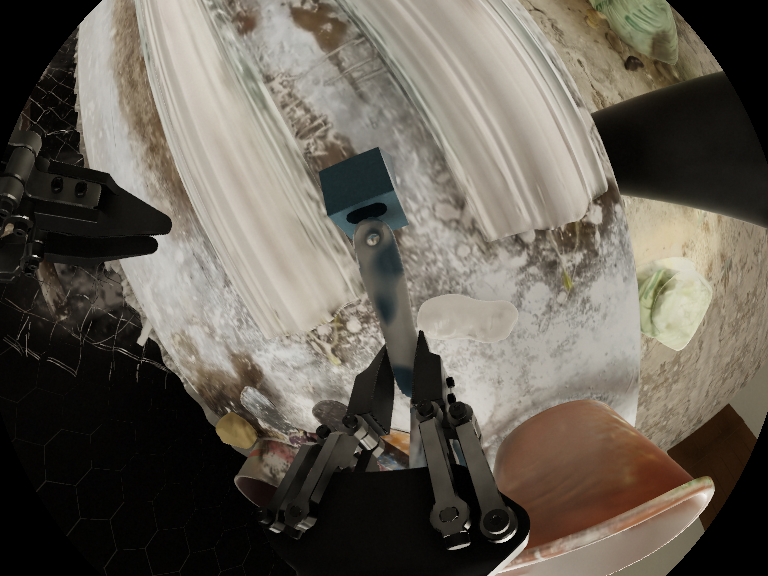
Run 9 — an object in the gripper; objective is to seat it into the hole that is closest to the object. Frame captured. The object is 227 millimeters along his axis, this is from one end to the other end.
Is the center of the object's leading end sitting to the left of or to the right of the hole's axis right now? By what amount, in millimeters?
Left, 0.5 mm
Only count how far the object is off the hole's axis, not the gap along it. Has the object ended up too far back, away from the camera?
Yes
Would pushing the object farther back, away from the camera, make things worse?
Yes
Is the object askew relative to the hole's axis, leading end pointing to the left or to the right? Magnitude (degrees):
Left, 1°
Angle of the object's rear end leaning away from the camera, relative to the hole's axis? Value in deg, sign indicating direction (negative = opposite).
4
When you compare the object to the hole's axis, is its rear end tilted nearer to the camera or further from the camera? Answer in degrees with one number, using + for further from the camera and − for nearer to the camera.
4
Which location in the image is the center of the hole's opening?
(366, 213)
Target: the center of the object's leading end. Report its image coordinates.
(367, 219)
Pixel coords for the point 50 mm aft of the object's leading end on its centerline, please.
(390, 296)
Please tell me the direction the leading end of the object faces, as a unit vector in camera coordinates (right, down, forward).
[-0.28, -0.94, 0.18]
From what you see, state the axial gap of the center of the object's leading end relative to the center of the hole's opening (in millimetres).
3.0 mm
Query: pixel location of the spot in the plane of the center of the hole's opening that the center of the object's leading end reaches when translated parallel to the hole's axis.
(366, 215)
